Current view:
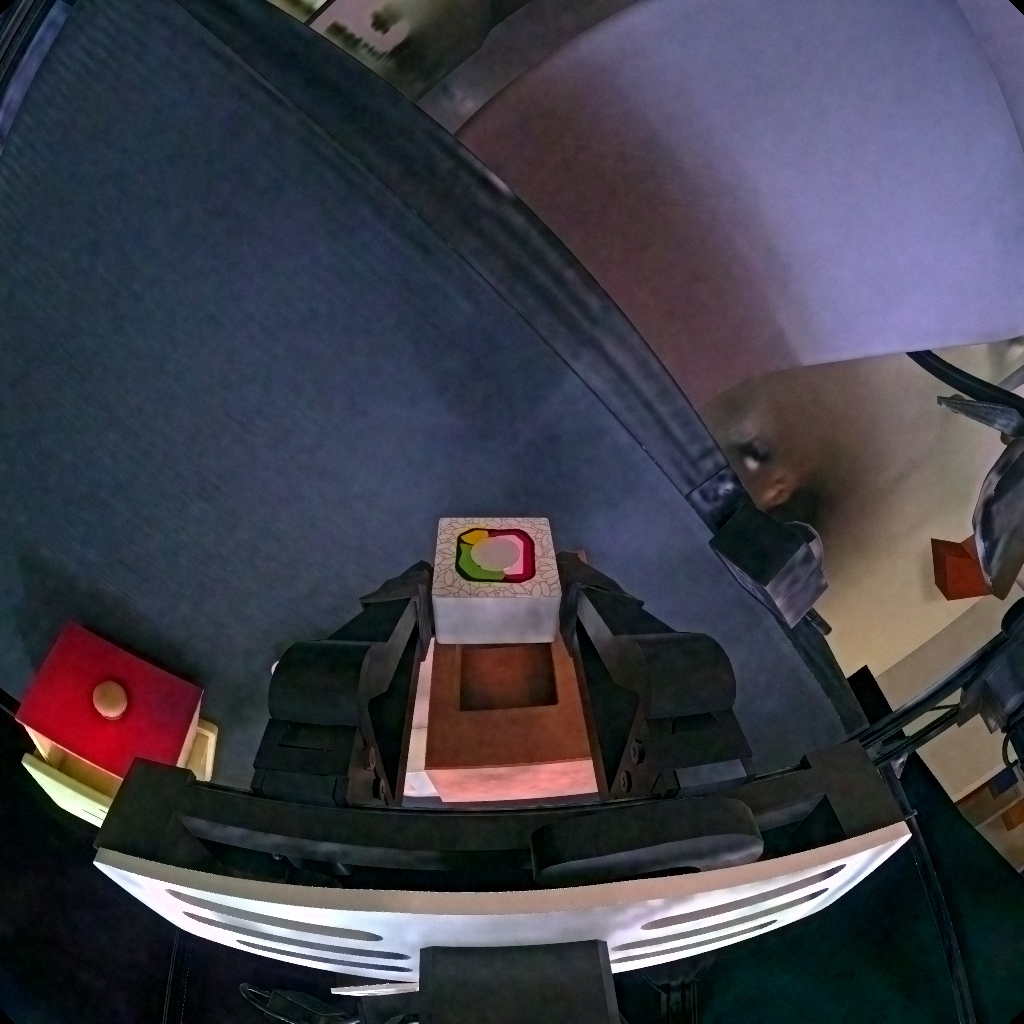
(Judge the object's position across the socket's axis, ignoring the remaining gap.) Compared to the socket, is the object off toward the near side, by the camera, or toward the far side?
Toward the far side, 3 mm.
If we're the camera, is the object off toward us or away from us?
away from us
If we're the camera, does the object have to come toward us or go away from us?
toward us
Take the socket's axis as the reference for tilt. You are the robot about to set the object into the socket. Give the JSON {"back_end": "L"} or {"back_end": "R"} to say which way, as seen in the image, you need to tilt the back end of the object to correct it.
{"back_end": "L"}
